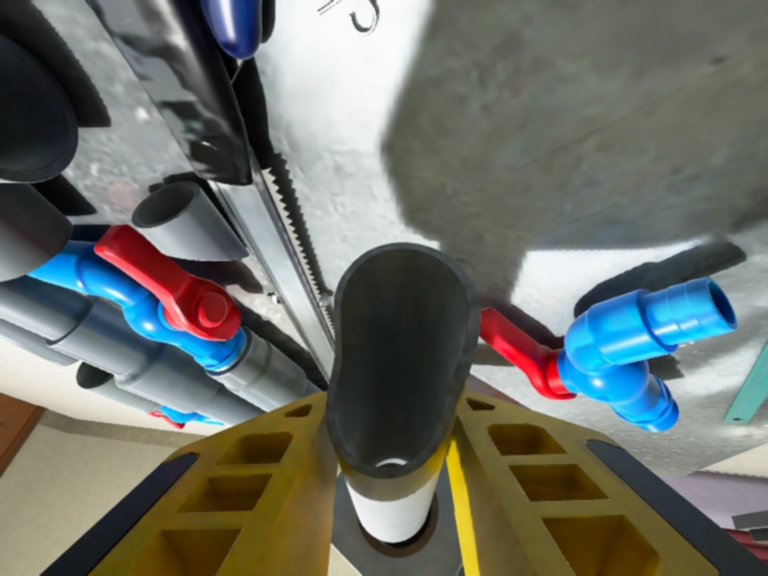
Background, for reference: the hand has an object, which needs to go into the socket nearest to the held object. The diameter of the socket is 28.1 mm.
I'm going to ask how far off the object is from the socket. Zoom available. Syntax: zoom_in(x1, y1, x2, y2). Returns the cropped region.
zoom_in(270, 310, 480, 520)
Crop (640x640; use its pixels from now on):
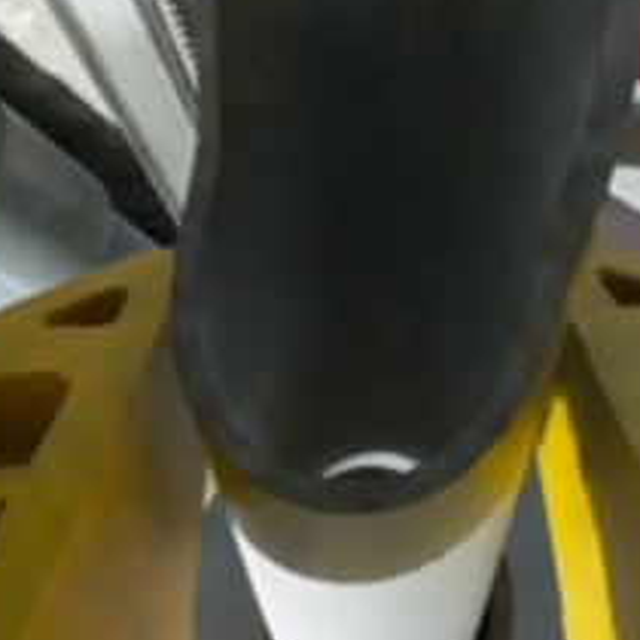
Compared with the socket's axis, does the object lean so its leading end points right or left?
Left
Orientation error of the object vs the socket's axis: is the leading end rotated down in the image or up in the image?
Down
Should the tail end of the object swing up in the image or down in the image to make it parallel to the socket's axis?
Down
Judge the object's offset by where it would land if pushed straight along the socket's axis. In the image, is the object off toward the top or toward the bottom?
Top
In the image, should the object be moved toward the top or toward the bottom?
Bottom
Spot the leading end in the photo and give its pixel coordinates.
(372, 571)
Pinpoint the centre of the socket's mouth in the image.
(386, 597)
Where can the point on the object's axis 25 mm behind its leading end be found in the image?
(370, 510)
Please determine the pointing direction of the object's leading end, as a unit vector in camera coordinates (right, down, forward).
[0.02, 0.69, 0.73]
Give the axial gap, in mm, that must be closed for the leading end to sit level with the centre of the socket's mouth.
Can't tell exactly when looking along the axis: roughly 14 to 33 mm. A look from the side would help.
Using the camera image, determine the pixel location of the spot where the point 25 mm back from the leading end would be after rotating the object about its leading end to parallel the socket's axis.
(343, 541)
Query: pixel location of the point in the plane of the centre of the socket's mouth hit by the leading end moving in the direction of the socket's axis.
(391, 590)
